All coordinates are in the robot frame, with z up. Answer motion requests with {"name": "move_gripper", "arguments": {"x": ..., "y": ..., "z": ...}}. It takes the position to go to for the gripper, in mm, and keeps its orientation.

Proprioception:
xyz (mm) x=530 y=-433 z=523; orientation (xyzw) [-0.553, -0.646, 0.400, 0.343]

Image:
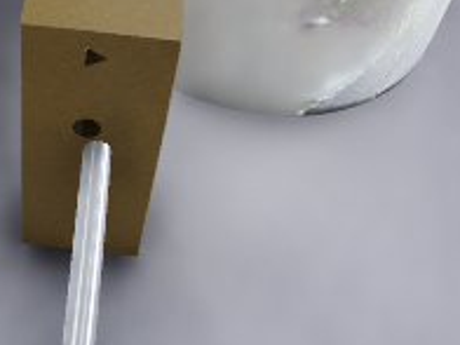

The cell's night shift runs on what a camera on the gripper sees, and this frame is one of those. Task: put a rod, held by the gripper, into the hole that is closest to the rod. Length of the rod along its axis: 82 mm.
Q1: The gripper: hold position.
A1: {"name": "move_gripper", "arguments": {"x": 530, "y": -433, "z": 523}}
